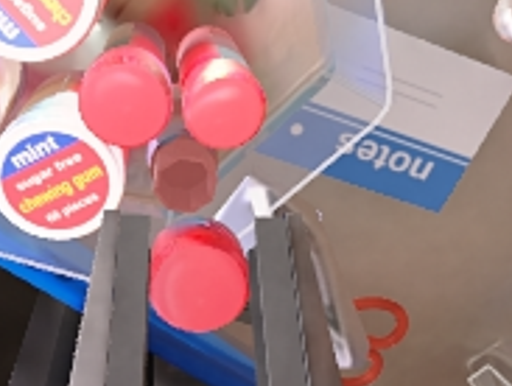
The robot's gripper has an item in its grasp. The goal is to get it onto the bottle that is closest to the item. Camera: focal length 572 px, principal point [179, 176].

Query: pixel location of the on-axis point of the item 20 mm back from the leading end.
[199, 289]
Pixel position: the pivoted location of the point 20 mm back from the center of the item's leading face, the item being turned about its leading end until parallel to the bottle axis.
[200, 301]
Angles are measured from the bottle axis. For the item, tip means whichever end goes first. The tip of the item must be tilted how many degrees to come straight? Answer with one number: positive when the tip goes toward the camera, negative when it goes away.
+10°
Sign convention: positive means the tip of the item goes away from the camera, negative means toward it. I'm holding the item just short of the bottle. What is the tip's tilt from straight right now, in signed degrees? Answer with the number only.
10
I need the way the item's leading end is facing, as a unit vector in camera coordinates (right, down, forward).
[-0.01, -0.24, 0.97]
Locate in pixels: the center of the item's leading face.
[196, 261]
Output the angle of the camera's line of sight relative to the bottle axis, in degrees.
25°
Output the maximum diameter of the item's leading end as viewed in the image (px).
95 px
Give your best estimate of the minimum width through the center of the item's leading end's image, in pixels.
88 px
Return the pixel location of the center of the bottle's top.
[185, 185]
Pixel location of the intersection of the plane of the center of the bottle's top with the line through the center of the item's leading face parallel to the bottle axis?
[190, 203]
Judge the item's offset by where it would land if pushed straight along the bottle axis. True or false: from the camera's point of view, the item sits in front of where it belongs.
False
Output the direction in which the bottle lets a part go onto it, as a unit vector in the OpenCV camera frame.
[-0.03, -0.41, 0.91]
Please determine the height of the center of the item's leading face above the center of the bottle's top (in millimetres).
38.8 mm
